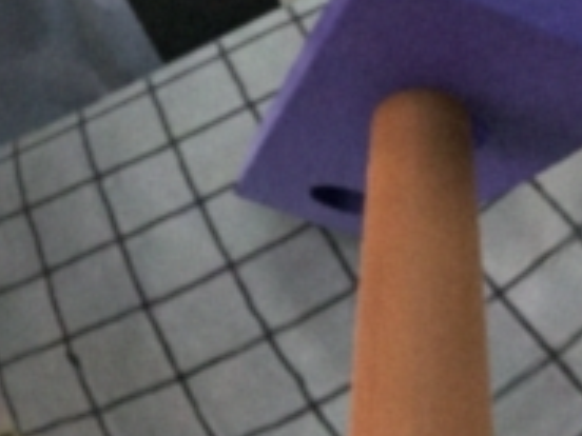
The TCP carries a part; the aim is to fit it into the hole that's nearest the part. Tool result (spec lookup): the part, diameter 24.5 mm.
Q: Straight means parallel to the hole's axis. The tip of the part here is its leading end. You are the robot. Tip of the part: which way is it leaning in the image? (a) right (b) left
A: b
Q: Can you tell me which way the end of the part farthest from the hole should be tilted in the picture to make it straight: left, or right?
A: Left
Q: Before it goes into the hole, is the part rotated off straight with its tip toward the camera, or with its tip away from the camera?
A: It's rotated with its tip away from the camera.
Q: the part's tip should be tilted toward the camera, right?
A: yes
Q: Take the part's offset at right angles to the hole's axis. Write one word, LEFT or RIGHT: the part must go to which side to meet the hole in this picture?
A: RIGHT
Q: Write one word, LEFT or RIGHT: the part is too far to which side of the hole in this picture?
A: LEFT
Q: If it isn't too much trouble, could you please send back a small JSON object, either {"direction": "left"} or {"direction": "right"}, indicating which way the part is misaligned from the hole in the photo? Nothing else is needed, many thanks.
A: {"direction": "left"}
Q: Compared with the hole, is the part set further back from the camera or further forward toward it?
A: Further forward
